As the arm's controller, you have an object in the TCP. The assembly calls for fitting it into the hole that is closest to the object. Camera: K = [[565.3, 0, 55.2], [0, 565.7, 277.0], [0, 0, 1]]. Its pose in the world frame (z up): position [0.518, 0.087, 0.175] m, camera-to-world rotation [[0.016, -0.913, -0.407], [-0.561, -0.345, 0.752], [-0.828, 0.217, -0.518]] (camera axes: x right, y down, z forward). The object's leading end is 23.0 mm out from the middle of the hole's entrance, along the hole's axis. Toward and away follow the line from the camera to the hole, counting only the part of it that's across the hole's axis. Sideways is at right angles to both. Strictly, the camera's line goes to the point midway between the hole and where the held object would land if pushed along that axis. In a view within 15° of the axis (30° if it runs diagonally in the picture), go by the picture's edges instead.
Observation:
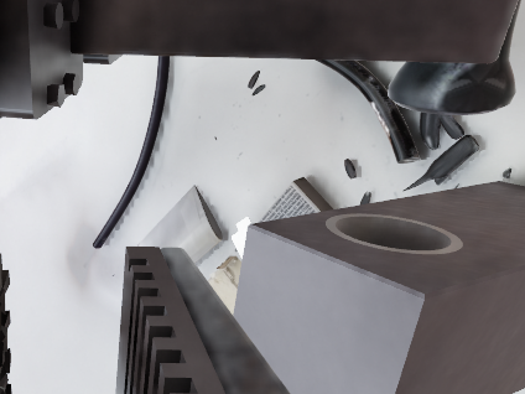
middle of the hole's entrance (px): [391, 232]
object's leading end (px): [444, 105]
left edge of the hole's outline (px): [335, 222]
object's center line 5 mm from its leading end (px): [452, 75]
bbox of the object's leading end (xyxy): [386, 92, 508, 119]
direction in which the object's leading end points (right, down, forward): [0.08, 0.86, 0.50]
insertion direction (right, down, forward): [-0.02, 0.91, 0.41]
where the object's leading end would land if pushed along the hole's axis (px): [409, 230]

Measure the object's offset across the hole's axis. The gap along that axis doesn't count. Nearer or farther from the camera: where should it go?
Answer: nearer

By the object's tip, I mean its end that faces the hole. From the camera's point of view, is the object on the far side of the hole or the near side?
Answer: The far side

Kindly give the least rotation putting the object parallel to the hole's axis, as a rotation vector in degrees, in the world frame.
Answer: [0, 8, 2]

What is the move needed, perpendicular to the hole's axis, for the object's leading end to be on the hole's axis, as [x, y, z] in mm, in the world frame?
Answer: [0.0, 1.4, 3.9]

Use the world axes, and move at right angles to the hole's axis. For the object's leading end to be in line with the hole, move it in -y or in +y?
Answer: +y

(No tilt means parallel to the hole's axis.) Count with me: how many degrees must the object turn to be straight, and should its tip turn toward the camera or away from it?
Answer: 8 degrees, toward the camera.

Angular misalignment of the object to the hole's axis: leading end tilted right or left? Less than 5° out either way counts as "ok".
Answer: ok

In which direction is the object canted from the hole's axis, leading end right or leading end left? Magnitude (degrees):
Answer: right, 1°
